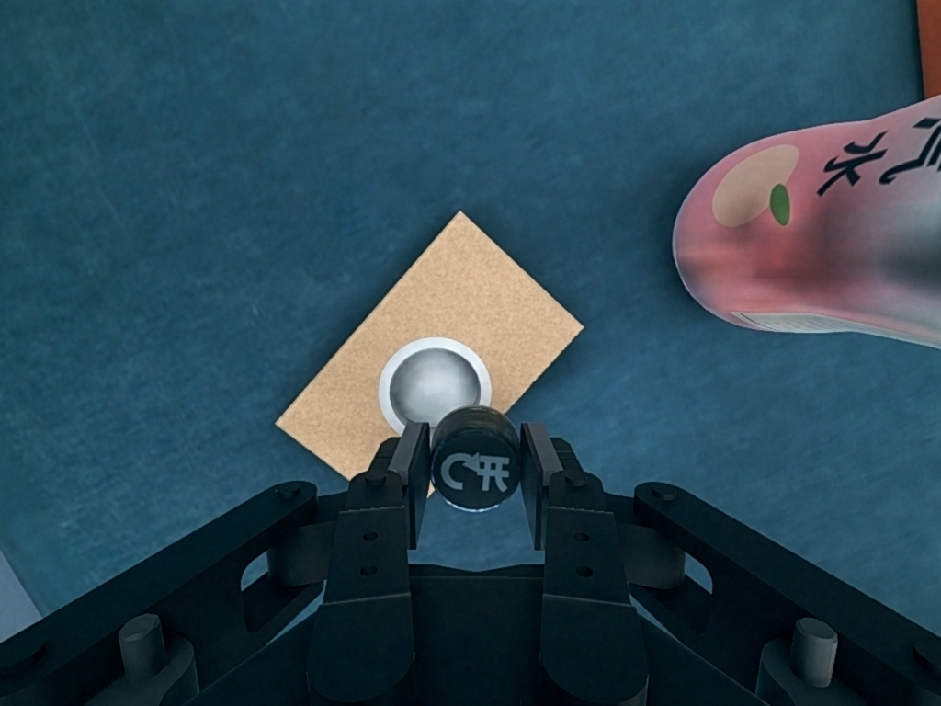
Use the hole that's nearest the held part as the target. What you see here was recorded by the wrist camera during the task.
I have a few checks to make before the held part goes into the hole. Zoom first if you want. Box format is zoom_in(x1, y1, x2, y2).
zoom_in(320, 230, 620, 530)
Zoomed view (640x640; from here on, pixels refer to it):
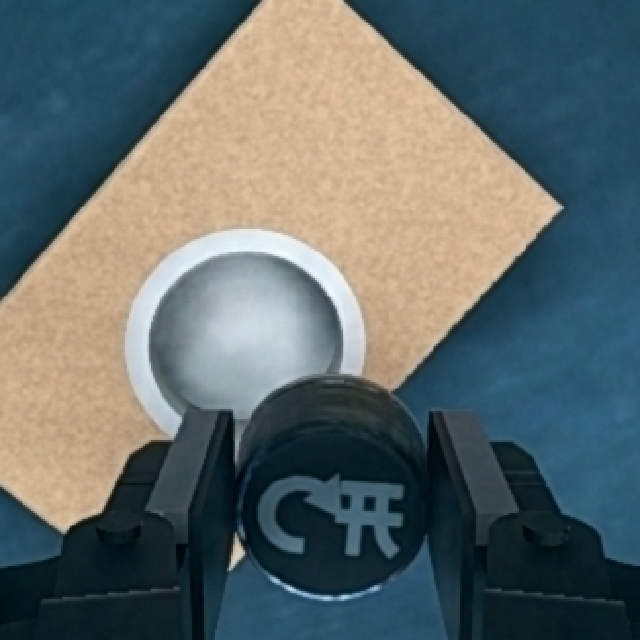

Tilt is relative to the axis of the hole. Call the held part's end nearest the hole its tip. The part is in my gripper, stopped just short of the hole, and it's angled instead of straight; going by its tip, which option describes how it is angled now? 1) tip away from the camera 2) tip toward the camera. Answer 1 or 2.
2

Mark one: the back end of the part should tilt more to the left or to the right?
right

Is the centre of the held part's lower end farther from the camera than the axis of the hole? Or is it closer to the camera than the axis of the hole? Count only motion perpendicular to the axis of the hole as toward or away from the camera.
Farther

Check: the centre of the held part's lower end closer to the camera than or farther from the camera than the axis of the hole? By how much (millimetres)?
15 mm farther
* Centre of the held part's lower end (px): [331, 459]
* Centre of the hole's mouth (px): [246, 347]
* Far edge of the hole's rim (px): [261, 438]
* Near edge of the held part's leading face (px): [317, 372]
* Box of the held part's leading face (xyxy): [238, 371, 425, 544]
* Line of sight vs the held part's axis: 25°
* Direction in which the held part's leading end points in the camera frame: [0.02, -0.25, 0.97]
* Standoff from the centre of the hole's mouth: 22 mm
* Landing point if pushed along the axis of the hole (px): [320, 416]
